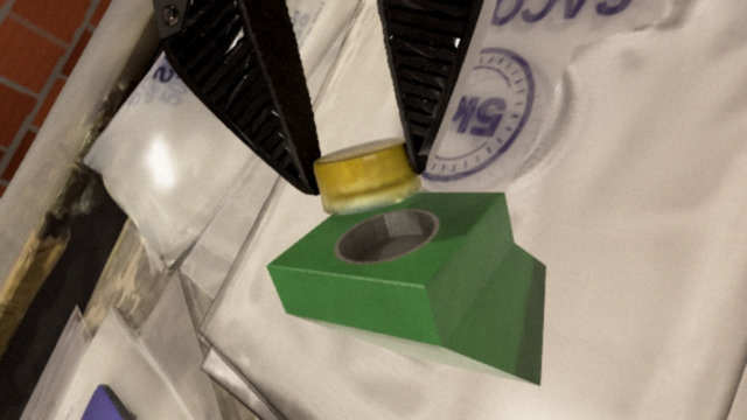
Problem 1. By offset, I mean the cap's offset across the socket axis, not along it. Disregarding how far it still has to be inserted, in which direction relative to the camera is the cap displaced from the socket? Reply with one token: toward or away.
toward

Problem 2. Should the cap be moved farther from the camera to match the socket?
Yes

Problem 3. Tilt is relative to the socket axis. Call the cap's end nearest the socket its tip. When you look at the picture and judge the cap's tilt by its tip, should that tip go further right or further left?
The tip should go further right.

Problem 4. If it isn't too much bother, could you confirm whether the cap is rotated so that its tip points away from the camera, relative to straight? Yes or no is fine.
No

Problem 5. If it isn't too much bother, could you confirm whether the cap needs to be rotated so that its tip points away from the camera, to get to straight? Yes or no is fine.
Yes

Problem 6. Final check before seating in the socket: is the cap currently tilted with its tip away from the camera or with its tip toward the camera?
It is tilted with its tip 8° toward the camera.
